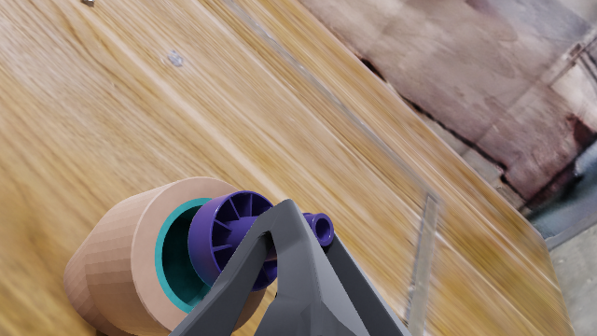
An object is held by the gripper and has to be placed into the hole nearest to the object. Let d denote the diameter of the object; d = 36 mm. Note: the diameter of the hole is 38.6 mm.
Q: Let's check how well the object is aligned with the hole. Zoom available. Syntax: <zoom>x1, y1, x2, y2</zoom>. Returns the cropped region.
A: <zoom>110, 86, 360, 336</zoom>
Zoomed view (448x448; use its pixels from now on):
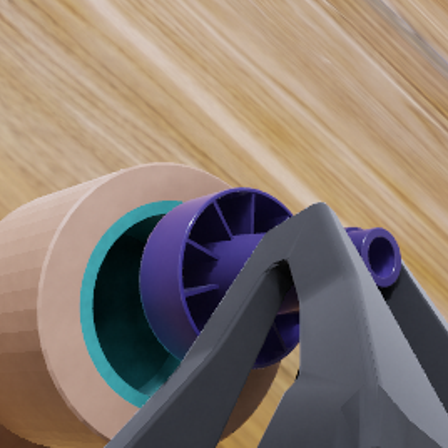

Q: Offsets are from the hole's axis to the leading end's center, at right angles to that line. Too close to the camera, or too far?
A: Too far.

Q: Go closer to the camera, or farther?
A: Closer.

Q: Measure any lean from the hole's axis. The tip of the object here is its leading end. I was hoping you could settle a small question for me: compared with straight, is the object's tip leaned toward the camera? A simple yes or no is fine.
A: Yes

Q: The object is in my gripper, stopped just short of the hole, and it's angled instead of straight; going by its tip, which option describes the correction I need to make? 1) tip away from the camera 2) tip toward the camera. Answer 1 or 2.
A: 1

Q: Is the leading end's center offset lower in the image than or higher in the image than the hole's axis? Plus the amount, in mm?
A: Higher, 3.6 mm

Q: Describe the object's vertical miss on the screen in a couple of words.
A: Too far up
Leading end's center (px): x=204, y=283
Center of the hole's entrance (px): x=177, y=305
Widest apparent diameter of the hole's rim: 187 px
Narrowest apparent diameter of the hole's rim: 158 px
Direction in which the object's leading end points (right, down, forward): [-0.72, 0.19, 0.67]
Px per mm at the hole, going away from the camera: 4.1
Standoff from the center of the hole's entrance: 4.1 mm
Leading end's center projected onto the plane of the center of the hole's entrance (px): x=193, y=285
